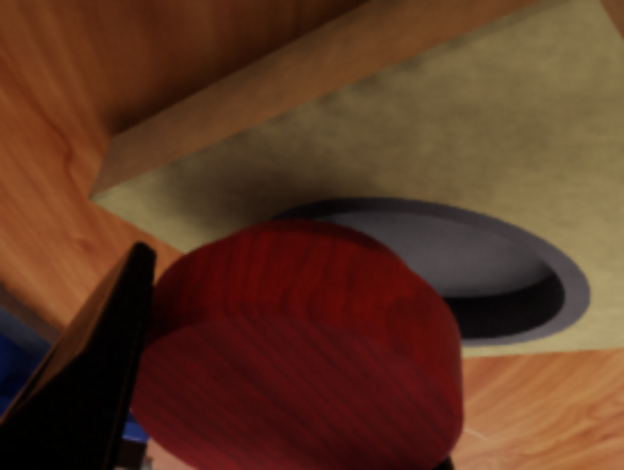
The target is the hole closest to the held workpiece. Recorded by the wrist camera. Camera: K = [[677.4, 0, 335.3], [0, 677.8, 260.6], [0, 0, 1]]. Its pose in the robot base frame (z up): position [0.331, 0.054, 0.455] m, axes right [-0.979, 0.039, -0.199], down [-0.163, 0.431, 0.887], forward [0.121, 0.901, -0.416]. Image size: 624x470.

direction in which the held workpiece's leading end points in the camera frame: [0.10, -0.71, 0.70]
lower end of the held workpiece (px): (309, 302)
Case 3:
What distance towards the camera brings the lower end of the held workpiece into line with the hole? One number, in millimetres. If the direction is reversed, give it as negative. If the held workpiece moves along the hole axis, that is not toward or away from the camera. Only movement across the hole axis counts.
-7.7
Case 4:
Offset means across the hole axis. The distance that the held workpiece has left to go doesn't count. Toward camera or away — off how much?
7.7 mm toward the camera.
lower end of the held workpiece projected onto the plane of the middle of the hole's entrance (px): (321, 252)
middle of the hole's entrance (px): (413, 286)
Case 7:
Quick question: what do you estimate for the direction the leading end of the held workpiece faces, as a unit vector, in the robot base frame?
[0.10, 0.33, -0.94]
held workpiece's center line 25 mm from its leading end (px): (292, 407)
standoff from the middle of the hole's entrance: 11.4 mm
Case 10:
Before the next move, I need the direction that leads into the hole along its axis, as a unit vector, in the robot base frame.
[0.00, 0.00, -1.00]
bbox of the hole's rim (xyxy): [274, 211, 564, 339]
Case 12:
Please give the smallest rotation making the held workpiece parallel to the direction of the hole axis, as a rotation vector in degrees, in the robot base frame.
[-19, 6, 0]
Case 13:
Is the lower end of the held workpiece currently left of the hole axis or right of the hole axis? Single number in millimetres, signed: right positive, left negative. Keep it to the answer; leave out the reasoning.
-20.8
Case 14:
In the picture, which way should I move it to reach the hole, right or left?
right
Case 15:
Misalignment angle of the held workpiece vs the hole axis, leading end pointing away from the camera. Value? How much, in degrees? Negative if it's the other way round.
20
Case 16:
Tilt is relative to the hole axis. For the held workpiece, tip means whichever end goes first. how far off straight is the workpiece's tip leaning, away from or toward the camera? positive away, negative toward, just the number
+20°
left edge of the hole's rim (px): (274, 258)
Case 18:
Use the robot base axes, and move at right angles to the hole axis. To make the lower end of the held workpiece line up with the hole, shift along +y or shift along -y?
+y
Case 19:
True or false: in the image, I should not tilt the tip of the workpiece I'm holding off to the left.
True
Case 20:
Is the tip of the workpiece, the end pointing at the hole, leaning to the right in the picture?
No
